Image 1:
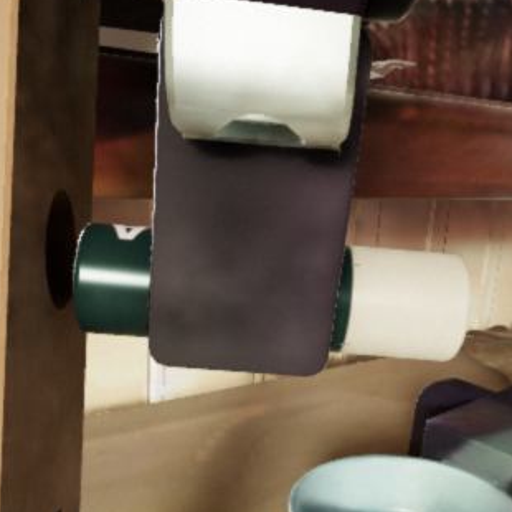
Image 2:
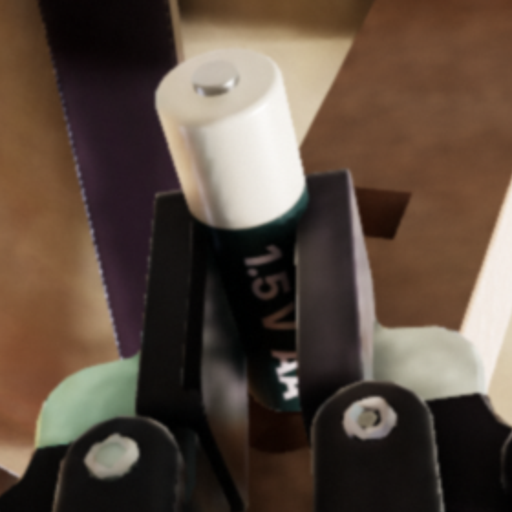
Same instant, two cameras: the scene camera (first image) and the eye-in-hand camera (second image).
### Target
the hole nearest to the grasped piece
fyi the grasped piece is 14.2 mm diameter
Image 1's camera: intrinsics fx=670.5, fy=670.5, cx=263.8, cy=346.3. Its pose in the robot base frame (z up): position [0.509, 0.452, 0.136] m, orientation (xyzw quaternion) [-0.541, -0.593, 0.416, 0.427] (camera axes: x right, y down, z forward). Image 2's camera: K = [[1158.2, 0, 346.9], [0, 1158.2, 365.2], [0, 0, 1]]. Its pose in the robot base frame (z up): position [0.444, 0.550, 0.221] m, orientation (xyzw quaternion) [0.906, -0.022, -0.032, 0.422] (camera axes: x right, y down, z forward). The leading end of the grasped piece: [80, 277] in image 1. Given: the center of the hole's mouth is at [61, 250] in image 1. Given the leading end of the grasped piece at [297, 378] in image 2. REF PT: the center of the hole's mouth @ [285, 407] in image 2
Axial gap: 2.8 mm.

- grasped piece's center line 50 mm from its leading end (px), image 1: [460, 309]
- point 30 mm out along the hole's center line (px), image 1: [291, 262]
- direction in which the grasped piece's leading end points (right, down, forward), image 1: [-0.99, -0.08, -0.06]
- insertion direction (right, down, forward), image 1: [-1.00, -0.04, -0.05]
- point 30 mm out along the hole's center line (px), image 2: [237, 256]
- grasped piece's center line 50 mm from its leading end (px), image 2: [214, 75]
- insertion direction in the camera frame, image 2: [0.15, 0.64, 0.75]
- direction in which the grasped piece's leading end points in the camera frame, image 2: [0.15, 0.67, 0.73]
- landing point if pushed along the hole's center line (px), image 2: [301, 390]
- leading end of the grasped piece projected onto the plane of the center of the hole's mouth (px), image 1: [58, 276]

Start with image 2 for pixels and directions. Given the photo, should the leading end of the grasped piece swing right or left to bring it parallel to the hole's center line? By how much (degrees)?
right, 1°

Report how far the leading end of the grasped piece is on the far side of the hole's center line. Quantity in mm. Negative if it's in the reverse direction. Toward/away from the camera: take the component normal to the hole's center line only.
+2.2

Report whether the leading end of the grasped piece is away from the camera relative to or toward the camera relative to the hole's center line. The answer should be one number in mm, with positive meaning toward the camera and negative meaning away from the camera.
-2.2

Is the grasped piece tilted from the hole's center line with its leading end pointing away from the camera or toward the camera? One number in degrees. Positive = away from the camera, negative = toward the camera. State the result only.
-2

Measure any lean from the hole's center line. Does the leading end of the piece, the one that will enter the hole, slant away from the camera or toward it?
toward

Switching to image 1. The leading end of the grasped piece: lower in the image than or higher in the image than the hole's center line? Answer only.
lower

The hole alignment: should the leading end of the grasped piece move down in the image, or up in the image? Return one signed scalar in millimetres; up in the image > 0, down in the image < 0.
+3.3
